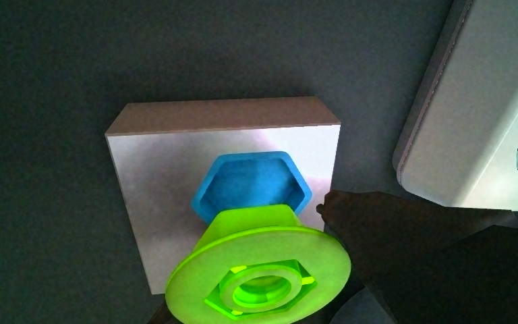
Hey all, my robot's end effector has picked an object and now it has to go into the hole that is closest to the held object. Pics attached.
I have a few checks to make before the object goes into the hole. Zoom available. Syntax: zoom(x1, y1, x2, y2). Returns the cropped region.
zoom(130, 84, 370, 324)
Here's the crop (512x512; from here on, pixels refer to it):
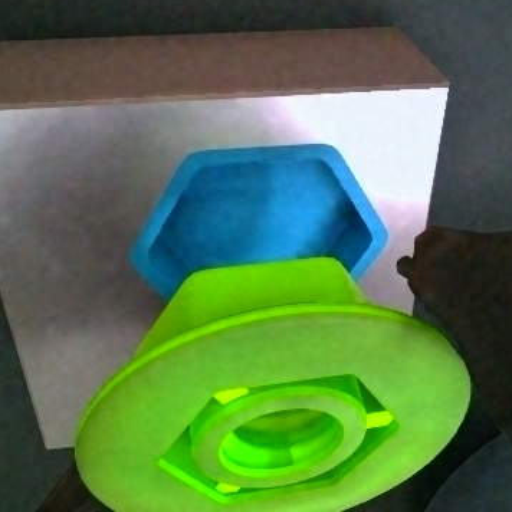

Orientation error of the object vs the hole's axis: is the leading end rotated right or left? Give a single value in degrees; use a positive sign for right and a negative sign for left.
-1

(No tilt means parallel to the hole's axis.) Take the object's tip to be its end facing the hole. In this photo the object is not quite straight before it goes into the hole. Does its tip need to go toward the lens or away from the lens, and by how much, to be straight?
Away from the lens, 7°

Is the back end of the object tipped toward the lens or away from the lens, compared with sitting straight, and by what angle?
Away from the lens, 7°

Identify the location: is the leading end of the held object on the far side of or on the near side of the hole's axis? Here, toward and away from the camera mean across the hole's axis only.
Far side

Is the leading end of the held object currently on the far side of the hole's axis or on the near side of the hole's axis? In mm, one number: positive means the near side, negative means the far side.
-2

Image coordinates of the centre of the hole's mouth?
[262, 248]

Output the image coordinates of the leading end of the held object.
[262, 338]

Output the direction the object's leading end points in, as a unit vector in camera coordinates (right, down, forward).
[-0.17, -0.61, 0.78]

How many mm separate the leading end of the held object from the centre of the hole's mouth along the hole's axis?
13 mm

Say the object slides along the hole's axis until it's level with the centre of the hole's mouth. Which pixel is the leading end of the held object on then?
[250, 262]

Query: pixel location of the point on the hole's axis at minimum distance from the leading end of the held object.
[276, 323]
